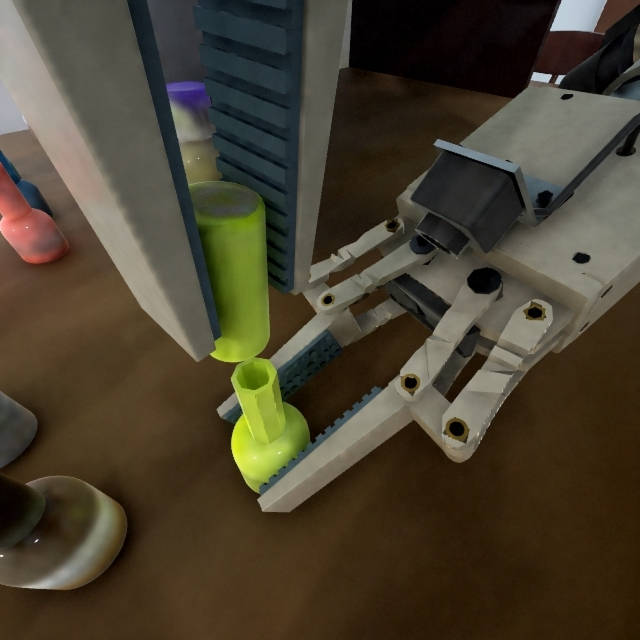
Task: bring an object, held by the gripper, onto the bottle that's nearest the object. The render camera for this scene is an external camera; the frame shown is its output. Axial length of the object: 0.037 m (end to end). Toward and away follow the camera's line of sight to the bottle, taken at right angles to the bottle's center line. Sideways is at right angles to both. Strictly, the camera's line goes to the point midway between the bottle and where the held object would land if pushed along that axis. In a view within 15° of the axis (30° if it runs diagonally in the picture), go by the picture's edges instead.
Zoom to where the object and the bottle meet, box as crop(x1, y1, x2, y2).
crop(70, 160, 350, 440)
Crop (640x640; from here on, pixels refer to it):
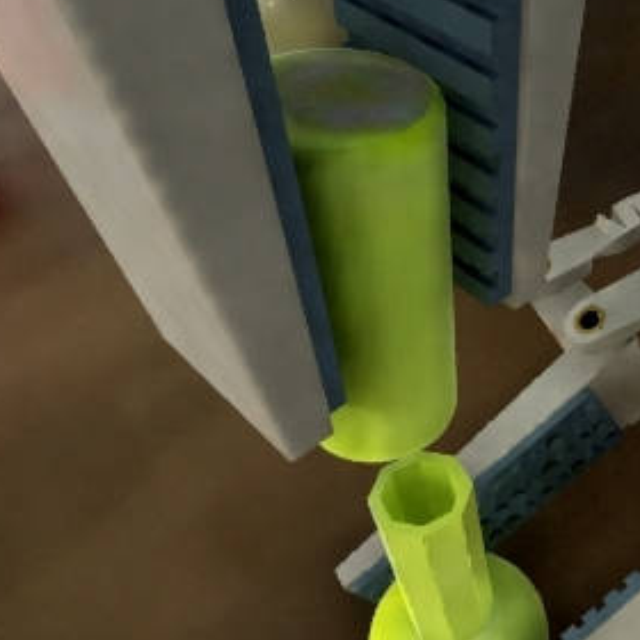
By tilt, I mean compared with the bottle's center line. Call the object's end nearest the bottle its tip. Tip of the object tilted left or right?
Left
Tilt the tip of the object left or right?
Right
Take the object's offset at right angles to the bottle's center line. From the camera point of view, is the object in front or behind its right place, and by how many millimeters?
Behind, 3.0 mm
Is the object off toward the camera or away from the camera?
away from the camera
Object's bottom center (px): (381, 404)
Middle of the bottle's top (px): (420, 491)
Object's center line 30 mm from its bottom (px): (342, 171)
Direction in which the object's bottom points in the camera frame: [-0.08, 0.68, 0.73]
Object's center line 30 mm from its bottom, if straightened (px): (312, 169)
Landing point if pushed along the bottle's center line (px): (403, 476)
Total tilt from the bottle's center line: 5°
